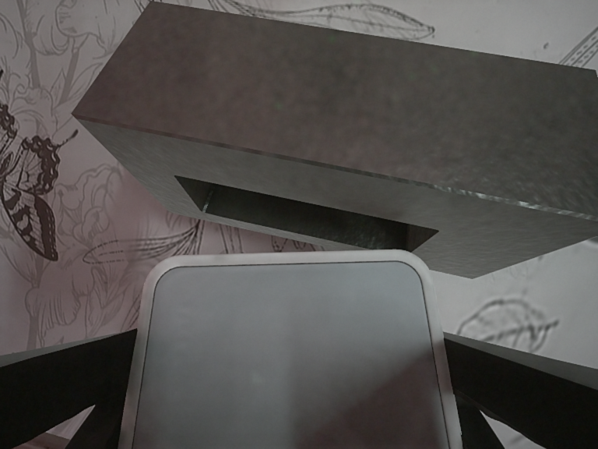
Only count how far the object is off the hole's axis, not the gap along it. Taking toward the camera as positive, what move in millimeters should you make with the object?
1.6 mm

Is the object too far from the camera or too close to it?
Too far from the camera, by 1.6 mm.

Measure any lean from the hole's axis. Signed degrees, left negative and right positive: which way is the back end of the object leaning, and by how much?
+15°

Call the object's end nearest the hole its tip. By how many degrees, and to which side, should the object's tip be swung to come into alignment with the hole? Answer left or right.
15 degrees, right

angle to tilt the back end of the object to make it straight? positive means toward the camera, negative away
+2°

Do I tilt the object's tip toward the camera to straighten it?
No.

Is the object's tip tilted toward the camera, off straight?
Yes.
